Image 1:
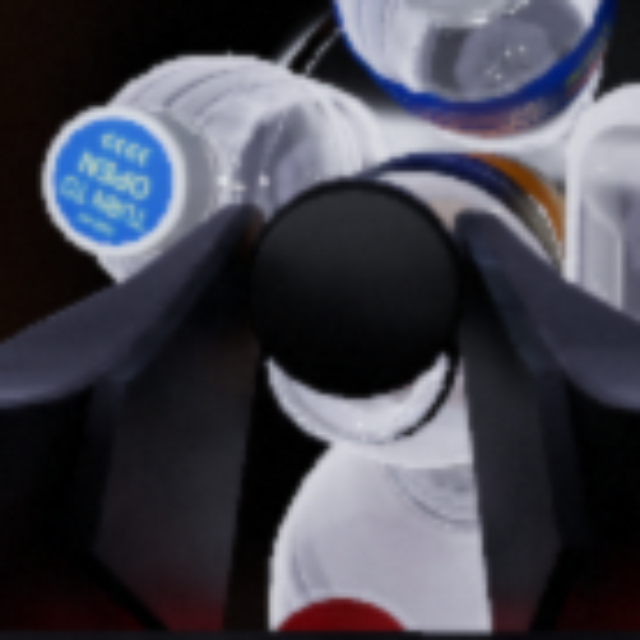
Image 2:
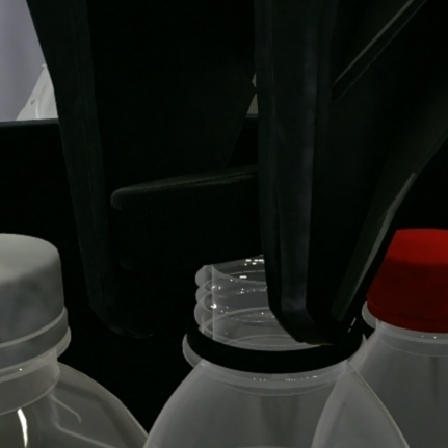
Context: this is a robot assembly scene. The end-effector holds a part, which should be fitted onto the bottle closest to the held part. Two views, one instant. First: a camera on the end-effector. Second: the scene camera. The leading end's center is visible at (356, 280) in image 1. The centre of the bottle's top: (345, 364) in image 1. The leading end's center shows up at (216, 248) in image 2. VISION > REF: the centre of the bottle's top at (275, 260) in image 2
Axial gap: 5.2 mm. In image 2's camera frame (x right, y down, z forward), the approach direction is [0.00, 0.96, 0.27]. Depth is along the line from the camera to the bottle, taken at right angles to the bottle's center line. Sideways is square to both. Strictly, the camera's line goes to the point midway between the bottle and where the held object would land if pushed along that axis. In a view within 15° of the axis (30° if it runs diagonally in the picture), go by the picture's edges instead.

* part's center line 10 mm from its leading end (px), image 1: (354, 290)
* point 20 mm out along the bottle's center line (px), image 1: (308, 391)
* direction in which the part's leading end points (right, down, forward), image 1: [0.02, -0.10, 0.99]
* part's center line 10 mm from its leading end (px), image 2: (206, 185)
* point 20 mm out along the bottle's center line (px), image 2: (275, 144)
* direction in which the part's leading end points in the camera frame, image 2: [0.15, 0.98, 0.13]
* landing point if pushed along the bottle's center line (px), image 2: (217, 279)
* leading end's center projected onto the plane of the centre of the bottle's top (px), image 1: (364, 276)

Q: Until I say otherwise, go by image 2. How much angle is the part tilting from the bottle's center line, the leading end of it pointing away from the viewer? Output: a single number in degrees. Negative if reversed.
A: -8

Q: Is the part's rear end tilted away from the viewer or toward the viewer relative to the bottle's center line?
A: away

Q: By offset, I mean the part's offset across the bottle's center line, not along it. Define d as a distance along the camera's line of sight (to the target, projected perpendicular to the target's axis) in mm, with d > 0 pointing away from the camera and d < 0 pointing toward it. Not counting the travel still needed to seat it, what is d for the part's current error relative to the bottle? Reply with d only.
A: -9.7

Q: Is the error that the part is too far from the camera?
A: No

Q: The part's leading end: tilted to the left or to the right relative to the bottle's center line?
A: right

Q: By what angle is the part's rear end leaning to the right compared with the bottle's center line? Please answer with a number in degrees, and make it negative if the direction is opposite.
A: -9

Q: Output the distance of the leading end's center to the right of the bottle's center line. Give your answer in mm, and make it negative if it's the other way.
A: -9.5

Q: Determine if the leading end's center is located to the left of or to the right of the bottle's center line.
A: left

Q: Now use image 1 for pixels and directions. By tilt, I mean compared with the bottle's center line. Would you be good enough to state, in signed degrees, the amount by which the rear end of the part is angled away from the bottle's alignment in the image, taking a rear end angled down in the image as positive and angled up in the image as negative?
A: +8°
